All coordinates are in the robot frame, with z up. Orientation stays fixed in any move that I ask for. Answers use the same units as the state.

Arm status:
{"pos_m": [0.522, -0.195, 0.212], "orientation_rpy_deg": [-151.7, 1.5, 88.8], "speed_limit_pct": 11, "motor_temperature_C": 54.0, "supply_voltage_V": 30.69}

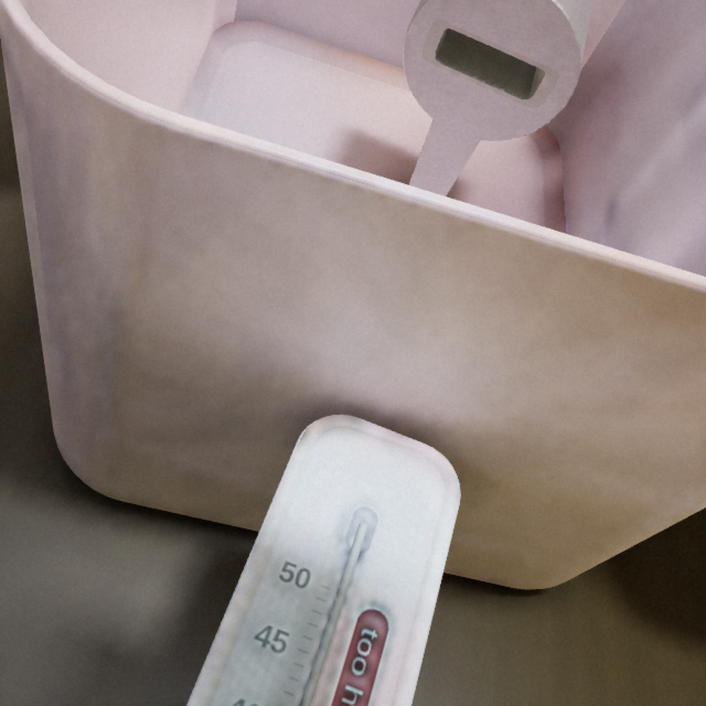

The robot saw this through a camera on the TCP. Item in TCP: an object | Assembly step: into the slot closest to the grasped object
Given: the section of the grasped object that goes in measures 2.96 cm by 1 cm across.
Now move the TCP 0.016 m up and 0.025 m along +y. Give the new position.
[0.522, -0.170, 0.228]
